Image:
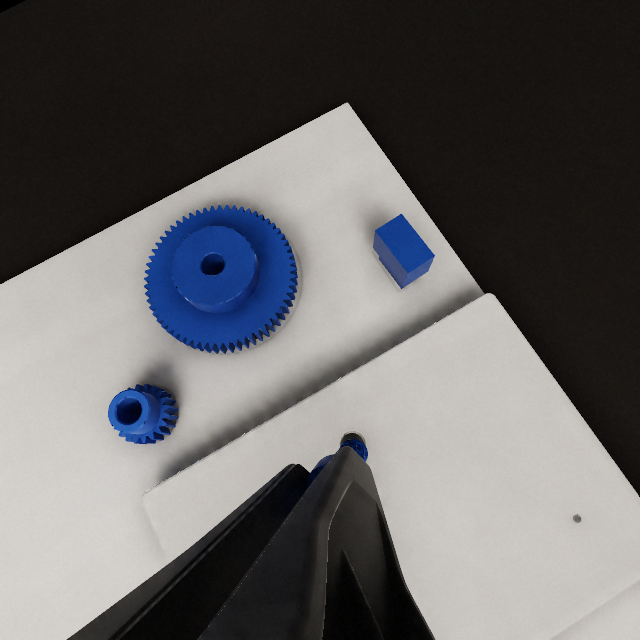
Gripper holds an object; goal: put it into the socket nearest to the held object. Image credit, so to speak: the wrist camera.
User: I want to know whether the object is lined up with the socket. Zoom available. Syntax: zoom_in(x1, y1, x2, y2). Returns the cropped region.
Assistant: zoom_in(290, 410, 390, 510)
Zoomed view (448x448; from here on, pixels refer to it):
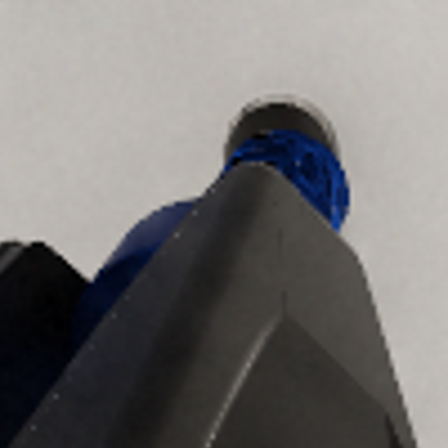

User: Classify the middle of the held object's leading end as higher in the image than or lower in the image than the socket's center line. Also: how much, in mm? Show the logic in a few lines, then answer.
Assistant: Bottom at x=286, y=190, socket at x=280, y=151
Gap along the axis ≈ 35.9 mm
Pushed straight in, it lands at x=280, y=195
Its miss has a component of 43.5 px toward the bottom of the picture
Scale that way ≈ 13.01 px/mm
Offset = 43.5 / 13.01 = 3.3 mm
So: Lower, 3.3 mm

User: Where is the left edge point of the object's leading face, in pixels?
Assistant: x=223, y=186

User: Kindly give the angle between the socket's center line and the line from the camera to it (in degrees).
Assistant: 2°

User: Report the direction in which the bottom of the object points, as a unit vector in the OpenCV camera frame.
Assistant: [0.25, -0.07, 0.96]
